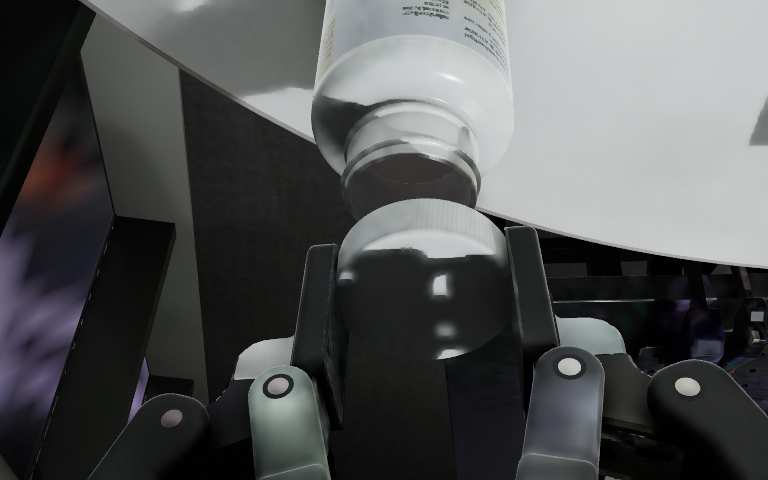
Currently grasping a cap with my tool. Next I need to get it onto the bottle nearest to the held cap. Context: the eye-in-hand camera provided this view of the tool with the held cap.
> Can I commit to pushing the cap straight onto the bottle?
Not yet. Swing the cap's back end 12 degrees to the far side, pivoting on its leading end. Shift the cap 3.8 mm left and 7.6 mm to the far side. Then slide it straight on.
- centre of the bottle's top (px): (410, 199)
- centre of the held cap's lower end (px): (424, 267)
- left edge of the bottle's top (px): (343, 198)
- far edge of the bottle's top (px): (410, 241)
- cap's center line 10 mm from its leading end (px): (424, 297)
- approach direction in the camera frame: [0.04, -0.79, 0.62]
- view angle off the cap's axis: 42 degrees
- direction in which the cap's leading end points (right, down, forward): [0.04, -0.64, 0.76]
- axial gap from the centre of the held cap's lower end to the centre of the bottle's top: 27.4 mm
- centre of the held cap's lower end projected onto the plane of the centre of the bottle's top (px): (425, 180)
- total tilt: 12 degrees
